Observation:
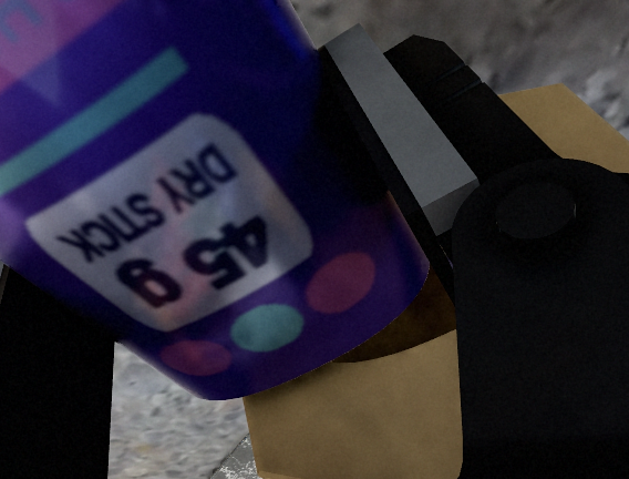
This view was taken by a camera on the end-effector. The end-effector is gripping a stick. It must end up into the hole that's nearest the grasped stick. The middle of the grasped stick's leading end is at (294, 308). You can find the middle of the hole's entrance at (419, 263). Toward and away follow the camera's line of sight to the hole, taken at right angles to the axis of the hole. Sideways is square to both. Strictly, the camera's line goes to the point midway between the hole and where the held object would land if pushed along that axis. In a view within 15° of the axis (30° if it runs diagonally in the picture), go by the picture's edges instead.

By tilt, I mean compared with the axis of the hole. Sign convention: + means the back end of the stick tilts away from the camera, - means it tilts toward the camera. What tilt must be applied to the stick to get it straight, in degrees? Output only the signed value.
-3
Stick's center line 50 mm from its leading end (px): (112, 111)
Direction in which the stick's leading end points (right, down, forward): [0.49, 0.58, 0.65]
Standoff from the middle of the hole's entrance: 3.6 mm
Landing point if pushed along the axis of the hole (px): (302, 316)
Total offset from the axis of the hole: 23.8 mm
